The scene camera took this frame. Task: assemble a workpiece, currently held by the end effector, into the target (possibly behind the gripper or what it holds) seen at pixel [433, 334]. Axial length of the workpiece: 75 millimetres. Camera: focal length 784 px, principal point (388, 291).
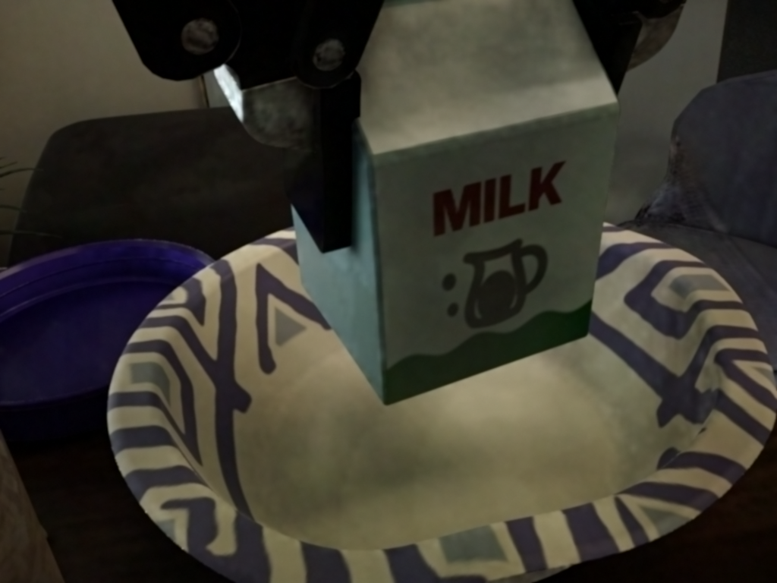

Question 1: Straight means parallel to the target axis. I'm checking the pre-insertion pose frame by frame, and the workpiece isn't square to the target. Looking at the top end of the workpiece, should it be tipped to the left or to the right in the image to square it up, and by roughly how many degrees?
To the left, about 3°
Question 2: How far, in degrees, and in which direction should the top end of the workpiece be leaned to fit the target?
3° to the left
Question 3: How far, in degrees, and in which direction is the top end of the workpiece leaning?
3° to the right
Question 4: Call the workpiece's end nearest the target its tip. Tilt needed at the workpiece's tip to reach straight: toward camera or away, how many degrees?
Toward, 3°
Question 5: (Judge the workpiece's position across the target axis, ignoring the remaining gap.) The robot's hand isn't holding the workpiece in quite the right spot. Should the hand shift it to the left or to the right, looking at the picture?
It should shift it to the left.
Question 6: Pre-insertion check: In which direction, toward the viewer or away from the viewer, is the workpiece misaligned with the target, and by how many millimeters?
Away from the viewer, 2 mm
